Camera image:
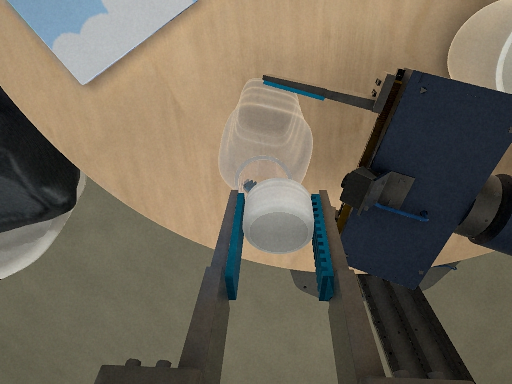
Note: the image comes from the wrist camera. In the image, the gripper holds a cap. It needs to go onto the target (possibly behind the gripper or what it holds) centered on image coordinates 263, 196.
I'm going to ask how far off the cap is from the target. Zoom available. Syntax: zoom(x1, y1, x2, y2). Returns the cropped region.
zoom(190, 110, 350, 270)
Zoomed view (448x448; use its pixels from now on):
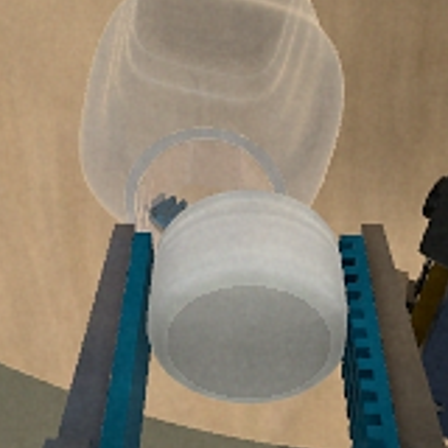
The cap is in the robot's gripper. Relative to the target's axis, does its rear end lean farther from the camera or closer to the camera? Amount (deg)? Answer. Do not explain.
Farther, 11°
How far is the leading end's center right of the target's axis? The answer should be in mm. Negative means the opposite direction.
8
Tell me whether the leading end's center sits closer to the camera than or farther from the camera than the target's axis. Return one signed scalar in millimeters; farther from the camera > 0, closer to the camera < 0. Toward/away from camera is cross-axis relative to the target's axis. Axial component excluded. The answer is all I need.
-1
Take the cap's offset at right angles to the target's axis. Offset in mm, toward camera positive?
1 mm
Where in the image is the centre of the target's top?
(204, 241)
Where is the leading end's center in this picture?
(247, 255)
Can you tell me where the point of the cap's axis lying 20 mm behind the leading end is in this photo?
(248, 337)
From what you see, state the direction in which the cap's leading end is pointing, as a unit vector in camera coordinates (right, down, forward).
[0.05, -0.63, 0.77]
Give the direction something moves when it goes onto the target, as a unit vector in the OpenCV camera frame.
[0.04, -0.47, 0.88]
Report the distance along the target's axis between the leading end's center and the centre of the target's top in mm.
7 mm
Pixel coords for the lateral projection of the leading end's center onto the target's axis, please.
(203, 260)
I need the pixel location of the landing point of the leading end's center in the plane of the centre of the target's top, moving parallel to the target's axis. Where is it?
(246, 236)
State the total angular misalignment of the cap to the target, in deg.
11°
